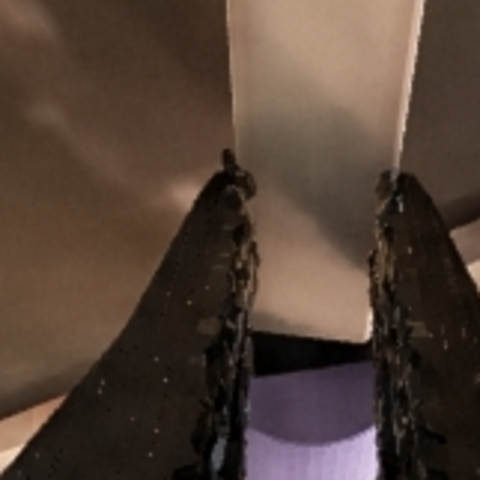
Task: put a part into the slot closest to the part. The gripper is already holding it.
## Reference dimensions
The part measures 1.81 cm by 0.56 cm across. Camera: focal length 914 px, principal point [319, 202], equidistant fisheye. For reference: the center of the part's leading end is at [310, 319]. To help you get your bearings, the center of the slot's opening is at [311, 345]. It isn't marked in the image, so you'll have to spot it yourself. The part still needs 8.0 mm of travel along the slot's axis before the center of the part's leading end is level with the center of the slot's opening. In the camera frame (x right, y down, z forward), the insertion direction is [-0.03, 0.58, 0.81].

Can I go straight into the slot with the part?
Not yet. Turn the part 17 deg counterclockwise, as seen from its rear end. Then push it straight in.

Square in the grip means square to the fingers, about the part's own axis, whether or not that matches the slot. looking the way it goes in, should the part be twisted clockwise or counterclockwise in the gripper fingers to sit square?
counterclockwise

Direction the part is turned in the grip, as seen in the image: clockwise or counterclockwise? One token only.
clockwise
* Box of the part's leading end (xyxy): [247, 296, 372, 343]
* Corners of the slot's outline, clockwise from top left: [243, 332], [370, 314], [380, 357], [251, 377]
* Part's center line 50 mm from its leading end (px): [320, 93]
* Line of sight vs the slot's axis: 27 deg
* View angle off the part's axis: 28 deg
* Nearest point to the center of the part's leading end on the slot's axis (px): [313, 321]
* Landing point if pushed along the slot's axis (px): [309, 343]
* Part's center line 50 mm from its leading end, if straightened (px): [320, 92]
